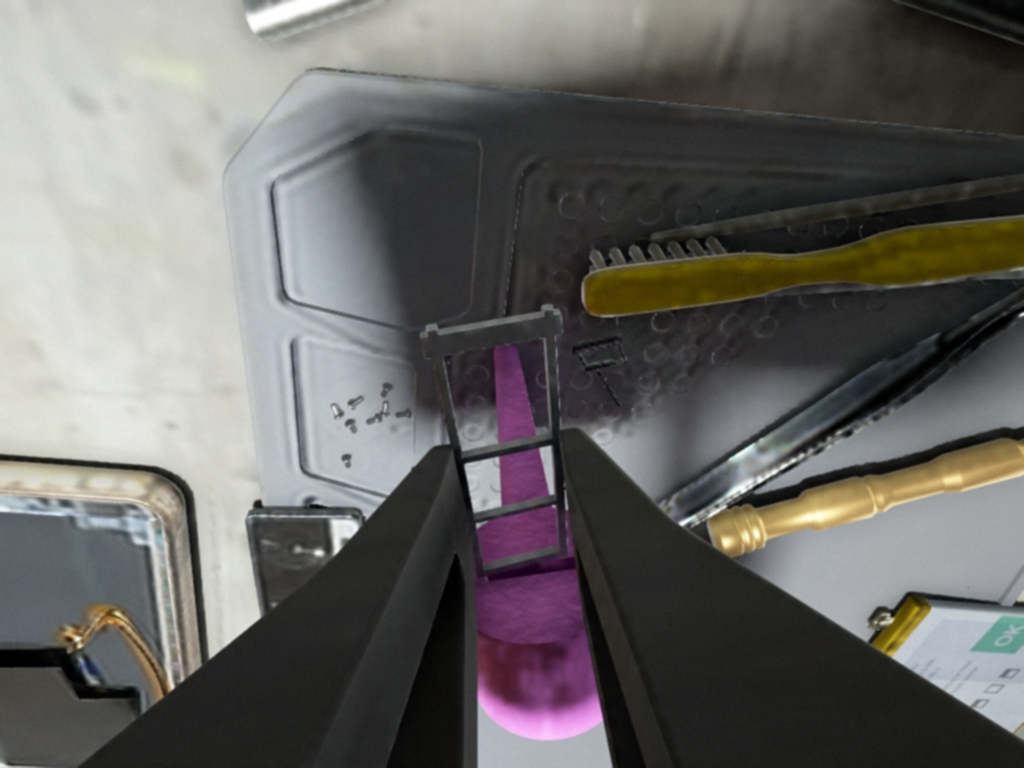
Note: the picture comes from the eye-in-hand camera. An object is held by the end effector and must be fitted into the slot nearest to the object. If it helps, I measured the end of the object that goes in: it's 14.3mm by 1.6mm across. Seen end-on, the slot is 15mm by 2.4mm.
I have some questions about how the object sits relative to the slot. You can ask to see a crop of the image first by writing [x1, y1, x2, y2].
[300, 340, 700, 740]
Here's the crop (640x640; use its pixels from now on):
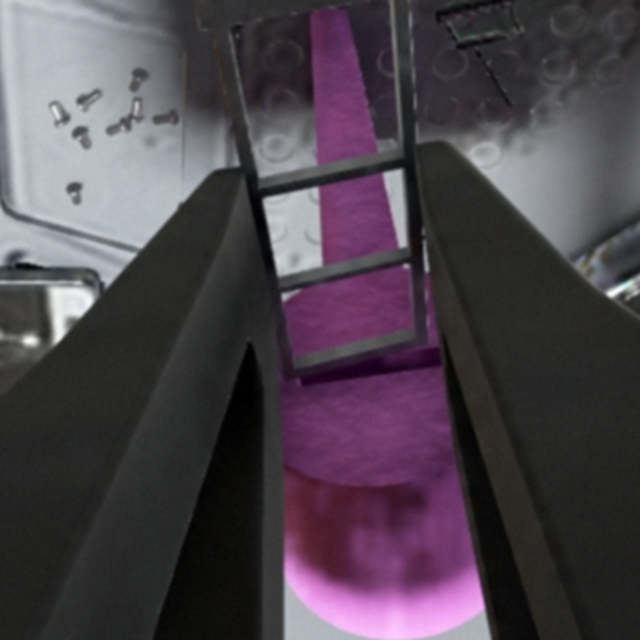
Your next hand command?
Twist the object 5° clockwise, as seen from its tail end. Shift the object 1.8 mm right. Then slide it straight in.
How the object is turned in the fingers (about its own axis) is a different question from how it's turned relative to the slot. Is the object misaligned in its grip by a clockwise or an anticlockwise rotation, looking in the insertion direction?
Anticlockwise
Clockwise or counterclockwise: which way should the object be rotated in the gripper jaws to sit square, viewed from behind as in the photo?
Clockwise
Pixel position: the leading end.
(356, 362)
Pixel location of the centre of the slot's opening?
(376, 365)
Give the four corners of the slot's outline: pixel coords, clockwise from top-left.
(296, 367), (453, 344), (457, 363), (297, 386)
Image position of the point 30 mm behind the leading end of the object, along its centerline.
(319, 101)
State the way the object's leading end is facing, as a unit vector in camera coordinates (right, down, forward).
[0.11, 0.83, 0.55]
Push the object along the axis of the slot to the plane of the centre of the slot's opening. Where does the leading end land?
(357, 369)
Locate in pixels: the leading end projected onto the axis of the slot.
(374, 357)
